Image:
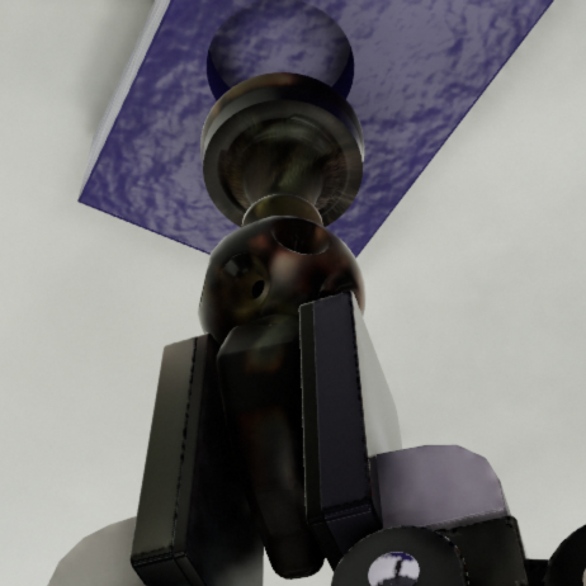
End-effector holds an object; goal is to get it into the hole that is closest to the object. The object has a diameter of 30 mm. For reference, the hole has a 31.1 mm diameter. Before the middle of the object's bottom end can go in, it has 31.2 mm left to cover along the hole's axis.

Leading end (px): (282, 145)
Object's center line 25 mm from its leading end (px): (283, 224)
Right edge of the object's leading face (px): (363, 144)
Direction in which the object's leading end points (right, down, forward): [-0.03, -0.70, 0.71]
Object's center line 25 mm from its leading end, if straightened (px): (284, 229)
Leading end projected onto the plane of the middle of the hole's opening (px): (280, 62)

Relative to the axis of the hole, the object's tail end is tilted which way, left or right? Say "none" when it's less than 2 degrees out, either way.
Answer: none

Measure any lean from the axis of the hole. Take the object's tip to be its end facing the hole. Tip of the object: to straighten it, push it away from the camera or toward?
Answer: Toward

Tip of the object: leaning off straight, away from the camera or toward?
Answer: Away

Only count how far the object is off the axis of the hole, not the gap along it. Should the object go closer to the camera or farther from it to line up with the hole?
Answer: Farther

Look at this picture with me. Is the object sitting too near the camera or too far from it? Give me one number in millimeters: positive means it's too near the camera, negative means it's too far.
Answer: +2 mm
